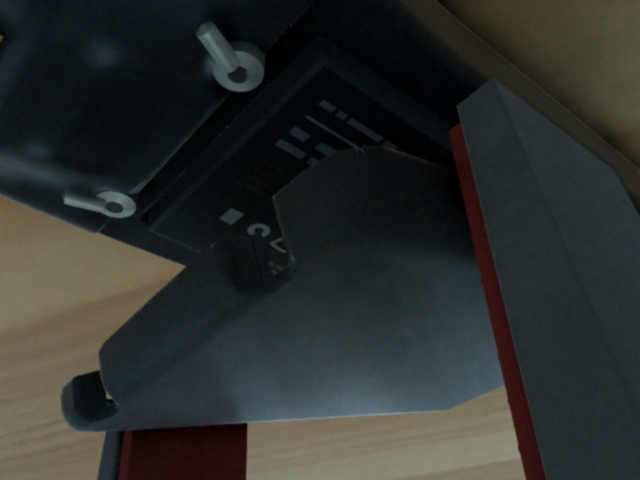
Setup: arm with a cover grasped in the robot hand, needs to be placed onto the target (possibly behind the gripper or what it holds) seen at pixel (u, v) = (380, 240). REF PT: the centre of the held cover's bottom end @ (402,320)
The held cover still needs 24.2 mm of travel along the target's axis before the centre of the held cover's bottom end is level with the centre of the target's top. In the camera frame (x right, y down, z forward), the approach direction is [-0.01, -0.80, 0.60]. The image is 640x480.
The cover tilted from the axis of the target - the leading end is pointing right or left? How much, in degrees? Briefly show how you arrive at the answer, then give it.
Leading end at (402,320)
10 mm back along its center line: (422,380)
If it were straight, that would be at (407,378)
The difference has a component of 15.2 px right
At about 6.66 px/mm, that's 15.2 / 6.66 = 2.3 mm
Its back end leans asin(2.3 / 10) = 13° that way, so its leading end points left
Final answer: 13 degrees left
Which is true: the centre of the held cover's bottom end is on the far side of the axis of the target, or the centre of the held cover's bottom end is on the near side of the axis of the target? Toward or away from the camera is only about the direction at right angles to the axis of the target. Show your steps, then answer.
Leading end at (402,320), target at (380,240)
Gap along the axis ≈ 24.2 mm
Pushed straight on, it lands at (391,204)
Its miss has a component of 35.1 px to the near side
Scale that way ≈ 3.31 px/mm
Offset = 35.1 / 3.31 = 10.6 mm
Final answer: near side
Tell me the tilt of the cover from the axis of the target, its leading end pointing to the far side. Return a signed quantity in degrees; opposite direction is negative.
-11
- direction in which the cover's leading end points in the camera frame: [-0.26, -0.86, 0.45]
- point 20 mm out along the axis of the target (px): (386,331)
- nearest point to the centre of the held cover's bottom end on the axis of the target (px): (388,353)
